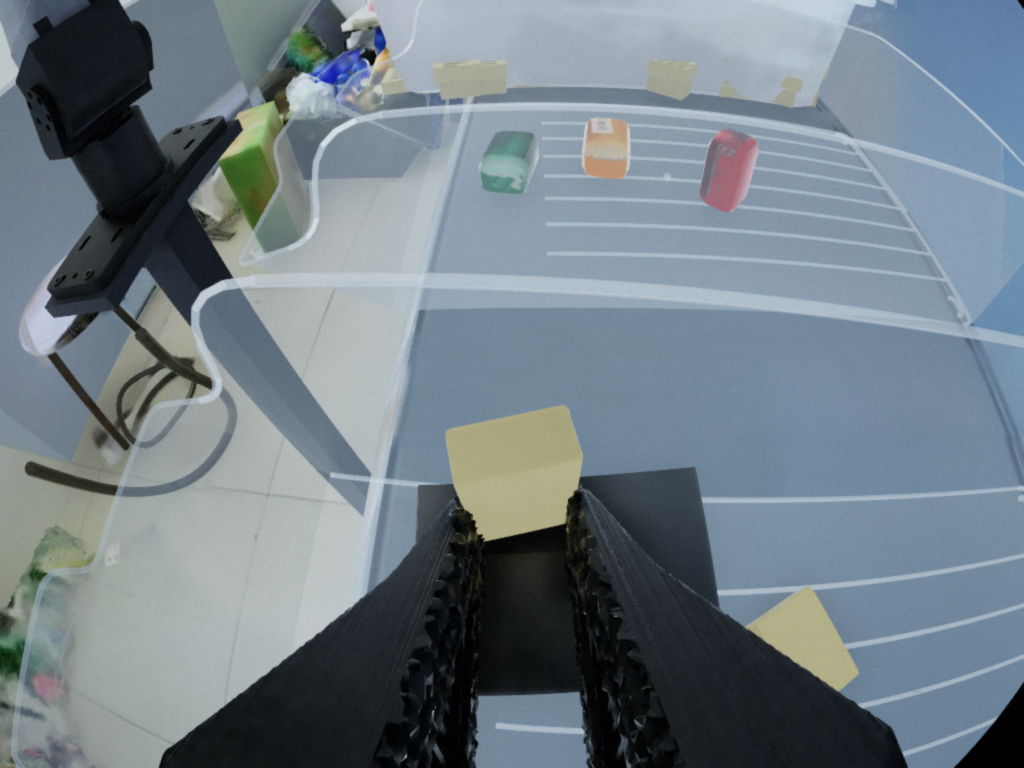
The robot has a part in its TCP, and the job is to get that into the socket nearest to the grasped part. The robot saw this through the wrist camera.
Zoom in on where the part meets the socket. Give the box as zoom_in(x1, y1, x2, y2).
zoom_in(390, 400, 630, 640)
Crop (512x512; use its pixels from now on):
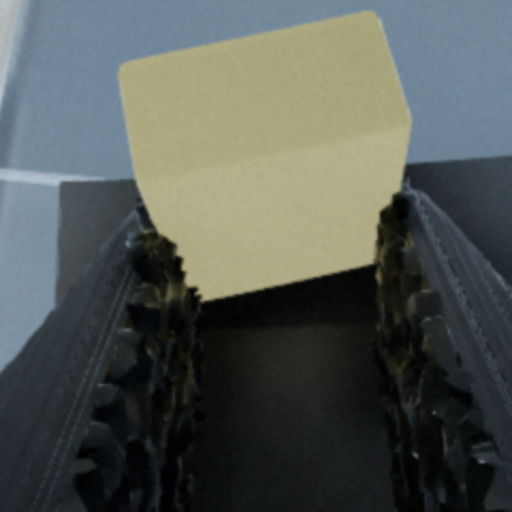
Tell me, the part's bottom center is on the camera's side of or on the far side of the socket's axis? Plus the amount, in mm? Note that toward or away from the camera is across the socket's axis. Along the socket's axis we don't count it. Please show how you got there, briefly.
Bottom at (277, 236), socket at (288, 266)
Gap along the axis ≈ 4.6 mm
Pushed straight in, it lands at (279, 250)
Its miss has a component of 17.8 px away from the camera
Scale that way ≈ 8.98 px/mm
Offset = 17.8 / 8.98 = 2.0 mm
Answer: Far side, 2.0 mm
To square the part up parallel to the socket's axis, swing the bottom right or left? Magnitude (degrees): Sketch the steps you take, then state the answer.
Bottom at (277, 236)
30 mm back along its center line: (261, 104)
If it were straight, that would be at (256, 109)
The difference has a component of 6.5 px right
At about 13.1 px/mm, that's 6.5 / 13.1 = 0.5 mm
Its top leans asin(0.5 / 30) = 1° that way, so its bottom points left
Answer: Right, 1 degree
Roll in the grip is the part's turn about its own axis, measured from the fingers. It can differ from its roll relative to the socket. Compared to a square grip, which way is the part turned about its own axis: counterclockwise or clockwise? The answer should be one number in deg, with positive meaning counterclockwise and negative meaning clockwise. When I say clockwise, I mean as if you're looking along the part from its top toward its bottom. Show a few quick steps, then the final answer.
Across its bottom, its midline runs from (175, 257) to (377, 213)
Square in the fingers, that would run from (174, 240) to (380, 231)
So it's rolled about 11° counterclockwise
Answer: 11
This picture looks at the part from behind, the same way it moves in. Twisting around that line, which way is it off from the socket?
Counterclockwise.
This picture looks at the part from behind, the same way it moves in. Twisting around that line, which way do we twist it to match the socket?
Clockwise.
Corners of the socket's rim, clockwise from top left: (178, 214), (393, 202), (403, 318), (179, 330)
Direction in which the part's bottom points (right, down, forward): [0.05, 0.56, 0.83]
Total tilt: 1 degree
